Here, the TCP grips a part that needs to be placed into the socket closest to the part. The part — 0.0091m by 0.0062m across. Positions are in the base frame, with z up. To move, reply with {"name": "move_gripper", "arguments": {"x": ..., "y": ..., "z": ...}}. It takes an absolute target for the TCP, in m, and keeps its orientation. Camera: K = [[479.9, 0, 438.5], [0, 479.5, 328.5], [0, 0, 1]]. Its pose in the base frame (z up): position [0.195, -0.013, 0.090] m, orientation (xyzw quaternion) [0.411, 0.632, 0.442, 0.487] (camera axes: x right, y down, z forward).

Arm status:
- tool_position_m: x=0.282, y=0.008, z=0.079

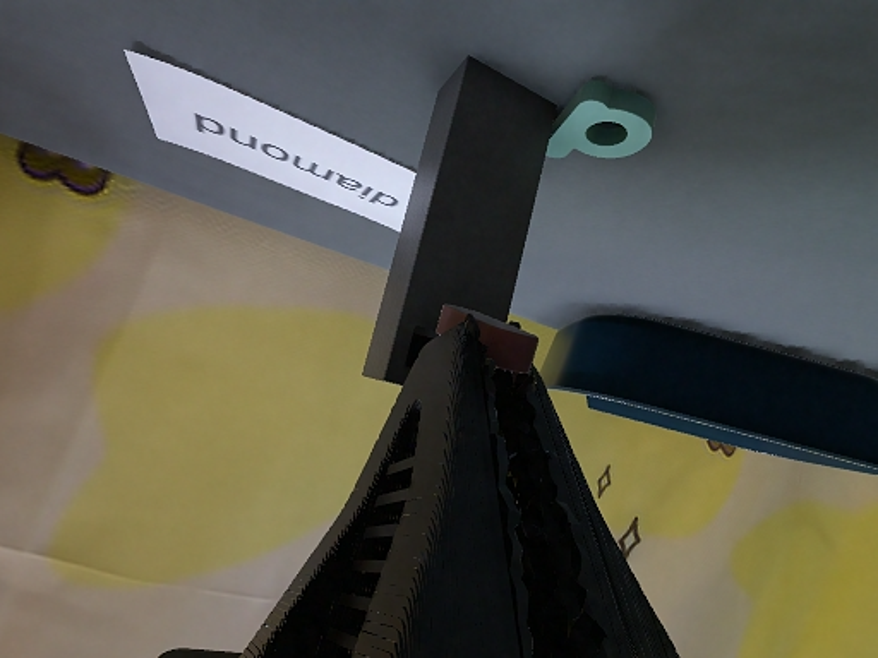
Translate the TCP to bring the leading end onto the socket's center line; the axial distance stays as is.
{"name": "move_gripper", "arguments": {"x": 0.283, "y": 0.014, "z": 0.085}}

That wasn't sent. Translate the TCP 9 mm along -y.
{"name": "move_gripper", "arguments": {"x": 0.282, "y": -0.001, "z": 0.079}}
